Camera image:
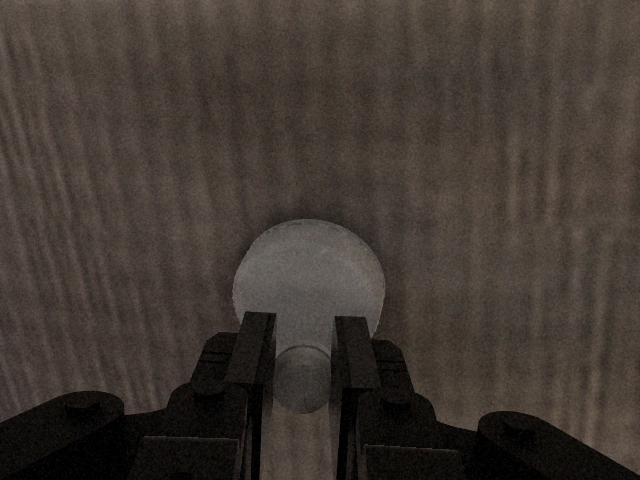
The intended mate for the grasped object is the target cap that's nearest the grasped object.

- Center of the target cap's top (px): x=303, y=308
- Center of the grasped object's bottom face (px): x=303, y=367
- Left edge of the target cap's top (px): x=233, y=283
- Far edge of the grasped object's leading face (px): x=294, y=393
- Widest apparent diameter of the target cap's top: 148 px
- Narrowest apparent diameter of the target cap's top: 122 px
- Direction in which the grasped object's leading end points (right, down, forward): [0.01, -0.30, 0.95]
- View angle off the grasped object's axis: 27.4°
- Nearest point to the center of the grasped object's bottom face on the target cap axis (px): x=284, y=357
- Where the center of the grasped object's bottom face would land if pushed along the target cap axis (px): x=320, y=317
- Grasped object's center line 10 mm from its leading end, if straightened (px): x=294, y=395

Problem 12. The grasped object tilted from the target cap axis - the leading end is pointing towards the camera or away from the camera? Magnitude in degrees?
12.2° away

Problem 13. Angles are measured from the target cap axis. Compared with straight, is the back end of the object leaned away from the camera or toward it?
Toward the camera

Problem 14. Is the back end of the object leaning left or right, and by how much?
Right, 6.4°

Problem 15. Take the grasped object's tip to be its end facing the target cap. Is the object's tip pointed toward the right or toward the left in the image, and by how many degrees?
Toward the left, 6.4°
